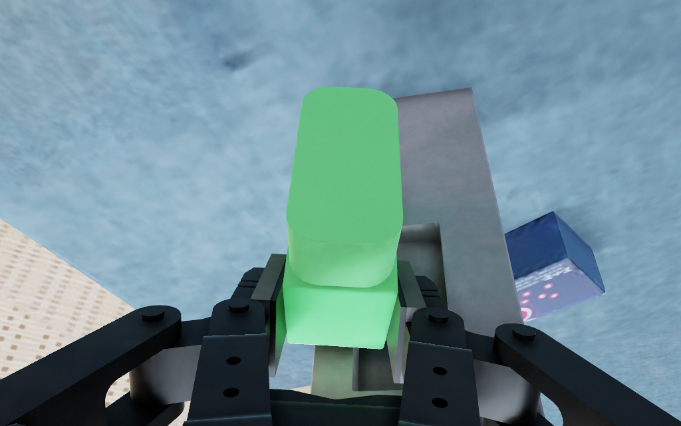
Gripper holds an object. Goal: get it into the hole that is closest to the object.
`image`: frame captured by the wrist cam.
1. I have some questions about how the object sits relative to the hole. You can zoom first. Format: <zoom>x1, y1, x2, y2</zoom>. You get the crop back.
<zoom>140, 66, 500, 426</zoom>
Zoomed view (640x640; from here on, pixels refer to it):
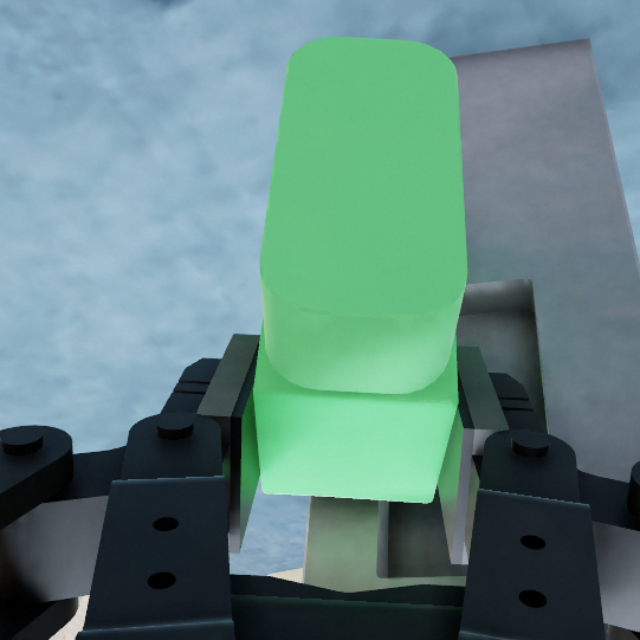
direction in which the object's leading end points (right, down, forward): [-0.05, 0.63, 0.77]
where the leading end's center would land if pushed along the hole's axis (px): (359, 367)
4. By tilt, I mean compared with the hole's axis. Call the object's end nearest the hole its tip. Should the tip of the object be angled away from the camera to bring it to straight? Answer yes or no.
no
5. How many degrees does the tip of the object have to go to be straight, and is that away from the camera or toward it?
4°, toward the camera
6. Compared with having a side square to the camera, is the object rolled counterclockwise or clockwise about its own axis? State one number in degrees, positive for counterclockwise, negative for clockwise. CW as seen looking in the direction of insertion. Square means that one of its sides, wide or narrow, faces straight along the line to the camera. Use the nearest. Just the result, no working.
+2
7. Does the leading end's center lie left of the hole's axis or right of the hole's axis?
left
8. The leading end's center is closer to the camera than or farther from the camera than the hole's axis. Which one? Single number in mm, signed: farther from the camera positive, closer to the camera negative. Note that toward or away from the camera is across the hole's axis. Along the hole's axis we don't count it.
+16.9
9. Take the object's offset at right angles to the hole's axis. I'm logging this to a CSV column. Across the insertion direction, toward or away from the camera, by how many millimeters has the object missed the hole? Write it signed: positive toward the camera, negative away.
-16.9
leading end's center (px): (354, 354)
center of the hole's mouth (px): (462, 412)
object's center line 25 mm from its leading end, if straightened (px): (328, 277)
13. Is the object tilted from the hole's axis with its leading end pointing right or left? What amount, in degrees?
13 degrees left
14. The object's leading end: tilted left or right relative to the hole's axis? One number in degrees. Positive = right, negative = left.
-13
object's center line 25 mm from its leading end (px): (361, 279)
